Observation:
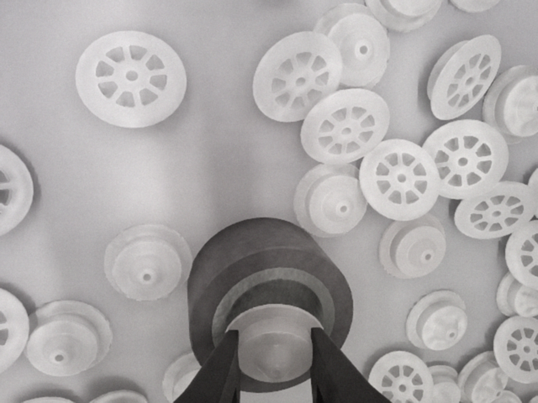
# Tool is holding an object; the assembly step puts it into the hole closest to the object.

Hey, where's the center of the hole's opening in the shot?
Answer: (275, 324)

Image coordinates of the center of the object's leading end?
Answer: (274, 337)

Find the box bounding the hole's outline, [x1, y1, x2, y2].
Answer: [224, 279, 323, 367]

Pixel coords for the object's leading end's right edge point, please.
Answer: (323, 327)

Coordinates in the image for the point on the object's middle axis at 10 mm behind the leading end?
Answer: (275, 367)

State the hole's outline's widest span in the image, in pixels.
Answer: 102

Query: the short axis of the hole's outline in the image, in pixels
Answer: 84

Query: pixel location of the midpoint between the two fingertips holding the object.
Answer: (275, 345)

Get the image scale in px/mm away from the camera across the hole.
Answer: 2.7

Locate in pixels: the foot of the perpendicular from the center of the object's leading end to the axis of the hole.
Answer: (281, 340)

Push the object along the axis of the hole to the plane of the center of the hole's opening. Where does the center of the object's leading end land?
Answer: (268, 321)

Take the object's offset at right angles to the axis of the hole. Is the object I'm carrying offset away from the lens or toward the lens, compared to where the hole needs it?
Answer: It's offset toward the lens.

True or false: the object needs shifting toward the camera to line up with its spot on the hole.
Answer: False

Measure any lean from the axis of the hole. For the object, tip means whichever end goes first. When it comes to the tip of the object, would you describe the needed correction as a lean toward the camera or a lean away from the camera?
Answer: Away

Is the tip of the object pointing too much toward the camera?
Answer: Yes

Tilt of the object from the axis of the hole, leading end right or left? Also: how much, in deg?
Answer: 15° right

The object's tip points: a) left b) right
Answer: b
